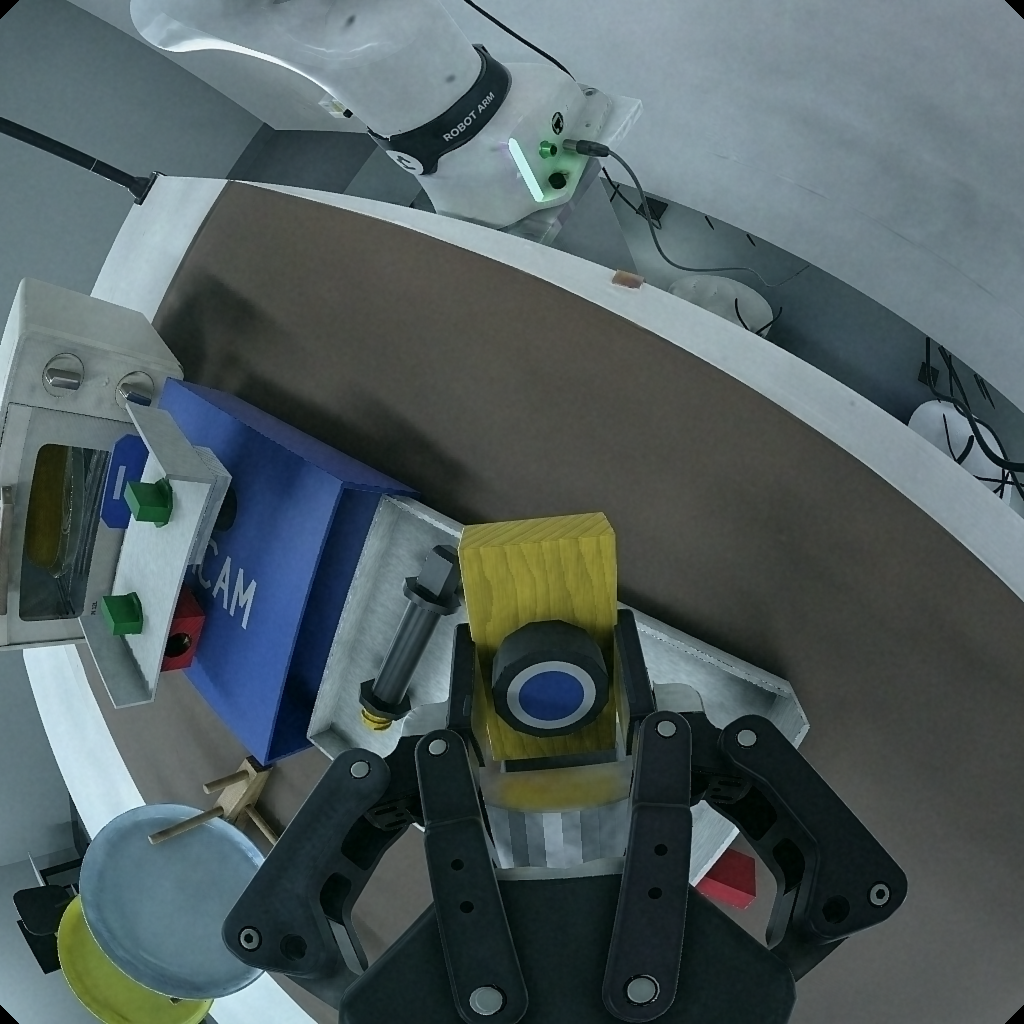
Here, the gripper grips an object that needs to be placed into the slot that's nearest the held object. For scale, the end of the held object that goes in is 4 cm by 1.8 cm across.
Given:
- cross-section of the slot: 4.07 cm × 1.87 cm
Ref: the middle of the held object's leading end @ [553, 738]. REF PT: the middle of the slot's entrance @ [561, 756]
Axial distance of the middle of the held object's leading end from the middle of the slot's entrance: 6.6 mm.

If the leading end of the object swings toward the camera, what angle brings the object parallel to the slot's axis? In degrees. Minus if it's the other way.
+23.6

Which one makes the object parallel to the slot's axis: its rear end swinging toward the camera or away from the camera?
Away

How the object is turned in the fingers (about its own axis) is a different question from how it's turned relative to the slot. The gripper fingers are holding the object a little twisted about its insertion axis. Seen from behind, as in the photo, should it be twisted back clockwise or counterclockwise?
Clockwise

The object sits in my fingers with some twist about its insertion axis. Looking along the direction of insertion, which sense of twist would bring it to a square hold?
Clockwise

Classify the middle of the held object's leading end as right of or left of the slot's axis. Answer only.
Left

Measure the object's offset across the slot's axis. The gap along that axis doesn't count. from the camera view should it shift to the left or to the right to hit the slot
to the right

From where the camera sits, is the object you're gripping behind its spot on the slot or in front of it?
Behind

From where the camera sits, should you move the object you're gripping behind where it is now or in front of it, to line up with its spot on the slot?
In front

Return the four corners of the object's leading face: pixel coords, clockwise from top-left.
[494, 725], [607, 714], [615, 749], [493, 761]

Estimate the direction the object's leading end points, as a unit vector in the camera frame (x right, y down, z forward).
[0.10, 0.95, 0.31]

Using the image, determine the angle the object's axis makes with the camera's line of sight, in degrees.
45.4°

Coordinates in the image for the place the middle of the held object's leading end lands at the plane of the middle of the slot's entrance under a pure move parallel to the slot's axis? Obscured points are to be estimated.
[554, 755]
